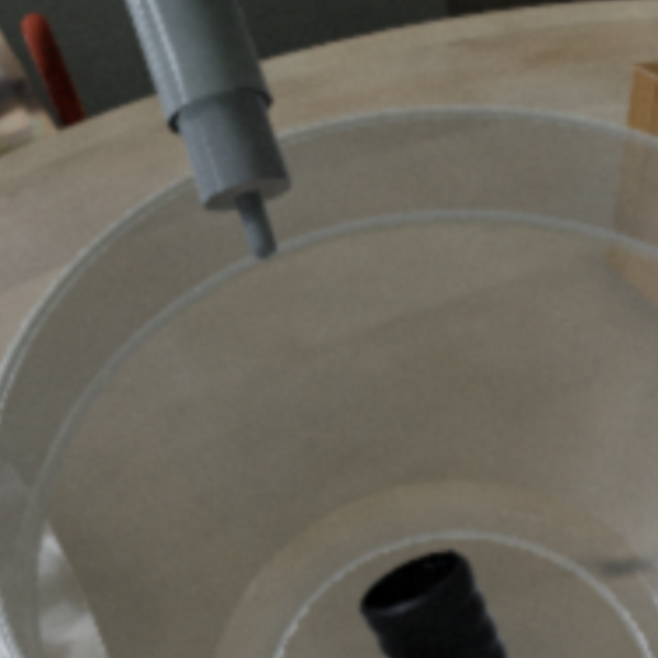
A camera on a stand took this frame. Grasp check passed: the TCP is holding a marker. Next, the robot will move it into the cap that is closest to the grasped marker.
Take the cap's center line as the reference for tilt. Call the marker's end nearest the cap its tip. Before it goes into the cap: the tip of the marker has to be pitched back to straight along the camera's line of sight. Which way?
Away from the lens
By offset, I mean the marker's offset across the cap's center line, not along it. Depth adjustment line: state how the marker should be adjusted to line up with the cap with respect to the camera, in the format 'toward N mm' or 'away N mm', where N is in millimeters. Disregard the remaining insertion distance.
toward 4.3 mm
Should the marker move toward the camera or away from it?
toward
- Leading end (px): x=267, y=259
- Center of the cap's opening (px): x=411, y=579
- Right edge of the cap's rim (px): x=458, y=556
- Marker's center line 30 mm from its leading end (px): x=187, y=15
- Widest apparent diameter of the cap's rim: 105 px
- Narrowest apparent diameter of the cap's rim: 34 px
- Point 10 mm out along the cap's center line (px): x=367, y=493
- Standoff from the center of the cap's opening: 35.1 mm
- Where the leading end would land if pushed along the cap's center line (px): x=428, y=556
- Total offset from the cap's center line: 5.1 mm
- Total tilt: 15°
